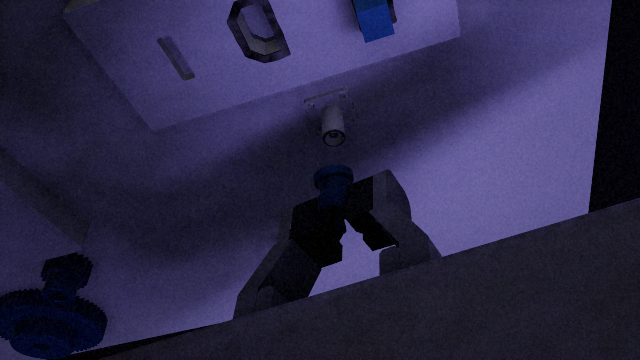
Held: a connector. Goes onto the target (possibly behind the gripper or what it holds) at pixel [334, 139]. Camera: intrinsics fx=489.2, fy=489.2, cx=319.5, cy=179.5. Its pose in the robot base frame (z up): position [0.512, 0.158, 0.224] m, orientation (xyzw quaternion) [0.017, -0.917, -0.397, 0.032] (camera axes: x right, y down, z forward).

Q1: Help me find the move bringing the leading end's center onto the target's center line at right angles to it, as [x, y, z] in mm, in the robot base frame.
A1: [-1.6, -0.2, 0.0]
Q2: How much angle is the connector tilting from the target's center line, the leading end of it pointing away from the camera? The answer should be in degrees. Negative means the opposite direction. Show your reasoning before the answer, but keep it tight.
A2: Leading end at (332, 174)
20 mm back along its center line: (340, 227)
If it were straight, that would be at (336, 220)
The difference has a component of 8.6 px away from the camera
At about 1.94 px/mm, that's 8.6 / 1.94 = 4.4 mm
Its rear end leans asin(4.4 / 20) = 13° that way, so its leading end points towards the camera
So: -13
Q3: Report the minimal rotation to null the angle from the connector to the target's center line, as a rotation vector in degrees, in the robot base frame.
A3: [12, 5, 0]
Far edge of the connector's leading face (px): (333, 184)
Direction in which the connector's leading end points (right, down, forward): [-0.11, -0.86, 0.50]
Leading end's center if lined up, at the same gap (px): (337, 174)
